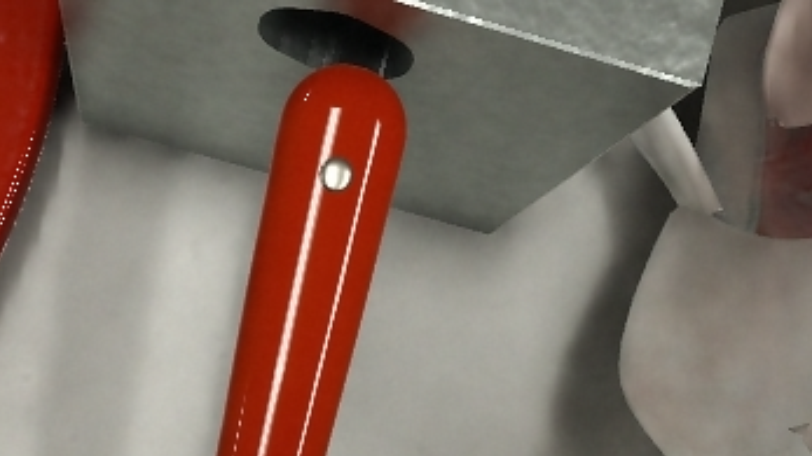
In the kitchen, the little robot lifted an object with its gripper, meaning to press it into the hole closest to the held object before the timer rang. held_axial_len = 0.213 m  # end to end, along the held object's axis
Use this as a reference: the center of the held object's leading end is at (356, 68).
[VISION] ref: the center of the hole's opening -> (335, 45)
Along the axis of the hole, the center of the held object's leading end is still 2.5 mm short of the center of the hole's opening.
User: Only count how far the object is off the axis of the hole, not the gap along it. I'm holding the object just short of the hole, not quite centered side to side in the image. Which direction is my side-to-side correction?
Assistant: Leftward.
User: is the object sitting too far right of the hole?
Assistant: yes
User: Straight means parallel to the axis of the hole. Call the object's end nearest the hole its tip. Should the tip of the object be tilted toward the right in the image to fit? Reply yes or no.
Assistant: yes
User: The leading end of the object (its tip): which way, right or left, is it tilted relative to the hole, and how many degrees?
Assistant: Left, 2°
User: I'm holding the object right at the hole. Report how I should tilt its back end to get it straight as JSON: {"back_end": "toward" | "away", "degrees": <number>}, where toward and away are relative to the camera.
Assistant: {"back_end": "toward", "degrees": 5}
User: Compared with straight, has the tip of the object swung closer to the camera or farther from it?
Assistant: closer
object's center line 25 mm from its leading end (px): (317, 240)
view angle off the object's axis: 68°
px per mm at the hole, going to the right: 6.9
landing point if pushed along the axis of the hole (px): (360, 51)
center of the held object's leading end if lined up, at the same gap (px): (331, 62)
